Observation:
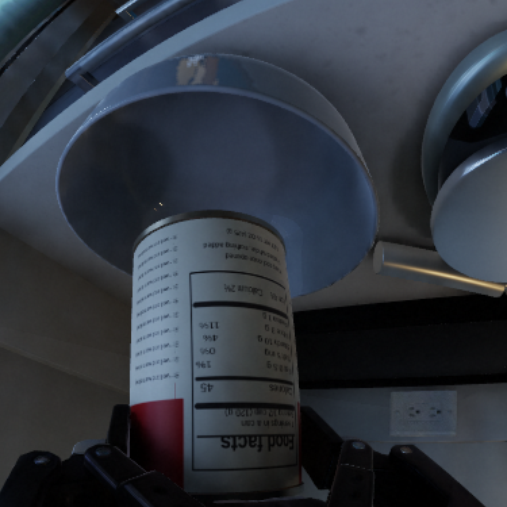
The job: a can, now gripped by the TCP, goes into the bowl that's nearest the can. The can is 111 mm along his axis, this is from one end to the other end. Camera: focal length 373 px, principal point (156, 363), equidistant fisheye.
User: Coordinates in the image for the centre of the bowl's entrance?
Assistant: (213, 226)
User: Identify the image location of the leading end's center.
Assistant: (209, 255)
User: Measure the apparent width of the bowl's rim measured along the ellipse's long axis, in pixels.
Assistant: 315 px
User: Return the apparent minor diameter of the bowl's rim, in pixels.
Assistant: 205 px
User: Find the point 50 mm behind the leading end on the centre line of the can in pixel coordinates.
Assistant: (213, 352)
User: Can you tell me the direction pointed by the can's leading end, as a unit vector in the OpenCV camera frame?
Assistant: [0.01, -0.97, 0.23]
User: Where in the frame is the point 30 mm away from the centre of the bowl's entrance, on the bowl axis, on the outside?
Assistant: (207, 272)
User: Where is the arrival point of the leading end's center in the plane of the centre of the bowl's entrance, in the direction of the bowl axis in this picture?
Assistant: (214, 218)
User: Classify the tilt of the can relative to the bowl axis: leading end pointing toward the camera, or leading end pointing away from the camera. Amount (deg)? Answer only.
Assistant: toward, 4 degrees
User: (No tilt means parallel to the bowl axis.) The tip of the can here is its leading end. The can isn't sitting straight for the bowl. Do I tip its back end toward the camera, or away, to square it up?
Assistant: Toward
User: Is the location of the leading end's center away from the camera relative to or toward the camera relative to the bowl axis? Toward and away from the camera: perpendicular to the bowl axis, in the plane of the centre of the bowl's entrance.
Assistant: toward
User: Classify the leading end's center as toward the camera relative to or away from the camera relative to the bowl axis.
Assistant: toward
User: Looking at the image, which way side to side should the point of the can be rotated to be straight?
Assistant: Right
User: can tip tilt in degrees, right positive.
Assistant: -10
